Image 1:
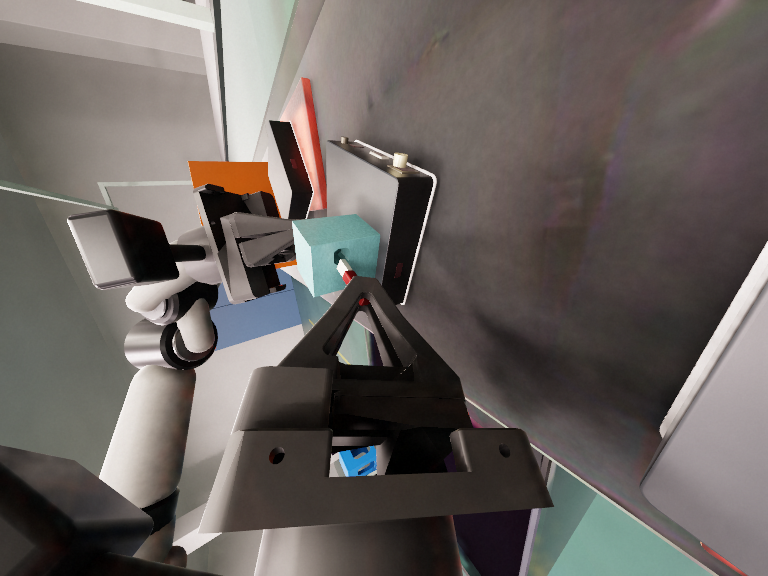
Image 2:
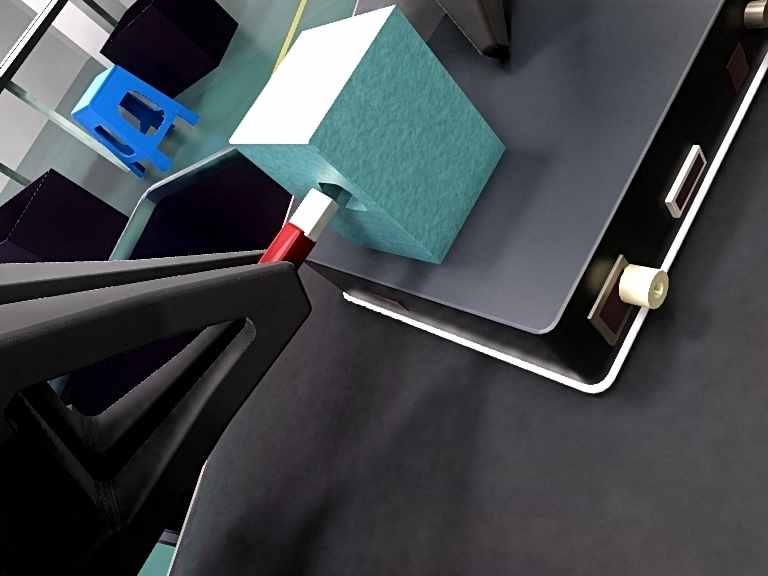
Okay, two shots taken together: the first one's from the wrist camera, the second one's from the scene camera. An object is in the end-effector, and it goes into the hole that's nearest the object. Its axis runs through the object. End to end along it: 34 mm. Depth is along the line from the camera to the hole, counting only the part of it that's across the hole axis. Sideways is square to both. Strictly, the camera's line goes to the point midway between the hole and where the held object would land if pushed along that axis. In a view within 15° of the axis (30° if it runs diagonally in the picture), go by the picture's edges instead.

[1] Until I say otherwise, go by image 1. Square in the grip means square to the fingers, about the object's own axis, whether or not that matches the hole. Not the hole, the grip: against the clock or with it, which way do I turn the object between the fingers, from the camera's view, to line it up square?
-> against
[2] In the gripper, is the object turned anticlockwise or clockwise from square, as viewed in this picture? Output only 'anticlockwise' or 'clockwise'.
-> clockwise
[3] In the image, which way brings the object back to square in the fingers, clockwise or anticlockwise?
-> anticlockwise
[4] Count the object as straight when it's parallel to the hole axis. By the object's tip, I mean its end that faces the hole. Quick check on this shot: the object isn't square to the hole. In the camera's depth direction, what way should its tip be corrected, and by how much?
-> Away from the camera, 9°
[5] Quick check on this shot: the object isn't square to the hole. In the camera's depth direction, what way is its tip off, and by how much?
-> Toward the camera, 9°
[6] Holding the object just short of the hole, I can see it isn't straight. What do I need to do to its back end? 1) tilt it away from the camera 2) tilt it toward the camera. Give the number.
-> 2
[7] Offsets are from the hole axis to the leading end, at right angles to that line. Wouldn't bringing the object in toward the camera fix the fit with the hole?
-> Yes
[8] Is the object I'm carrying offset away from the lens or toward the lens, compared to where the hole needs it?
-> It's offset away from the lens.
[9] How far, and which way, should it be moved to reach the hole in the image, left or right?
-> 3.4 mm right
